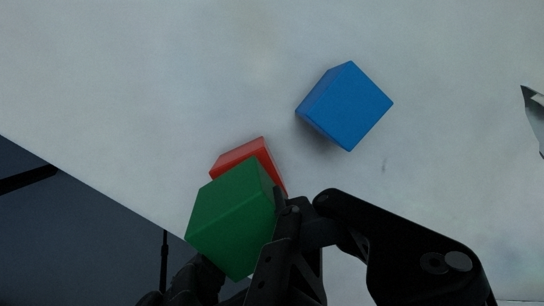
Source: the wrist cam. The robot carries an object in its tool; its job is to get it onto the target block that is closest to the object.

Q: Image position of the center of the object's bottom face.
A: (244, 193)
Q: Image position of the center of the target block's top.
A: (249, 185)
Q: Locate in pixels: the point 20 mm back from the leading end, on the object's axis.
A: (245, 209)
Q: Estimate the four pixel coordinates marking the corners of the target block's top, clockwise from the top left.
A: (207, 172), (264, 146), (289, 198), (236, 221)
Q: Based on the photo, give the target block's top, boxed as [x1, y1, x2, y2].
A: [207, 146, 289, 221]
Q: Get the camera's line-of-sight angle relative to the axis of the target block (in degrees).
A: 25 degrees
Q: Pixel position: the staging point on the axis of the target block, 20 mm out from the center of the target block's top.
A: (248, 197)
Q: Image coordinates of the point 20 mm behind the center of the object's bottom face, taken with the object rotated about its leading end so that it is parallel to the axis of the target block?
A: (242, 206)
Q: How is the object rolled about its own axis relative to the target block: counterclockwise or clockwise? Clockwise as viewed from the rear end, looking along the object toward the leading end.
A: Counterclockwise
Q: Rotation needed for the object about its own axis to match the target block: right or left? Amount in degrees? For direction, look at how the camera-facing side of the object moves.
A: Right, 7 degrees
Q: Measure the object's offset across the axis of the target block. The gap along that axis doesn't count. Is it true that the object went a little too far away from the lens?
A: Yes
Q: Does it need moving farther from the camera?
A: No.
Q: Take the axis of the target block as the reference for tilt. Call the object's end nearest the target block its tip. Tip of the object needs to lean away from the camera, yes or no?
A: Yes
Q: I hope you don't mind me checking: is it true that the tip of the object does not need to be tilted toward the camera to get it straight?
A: Yes
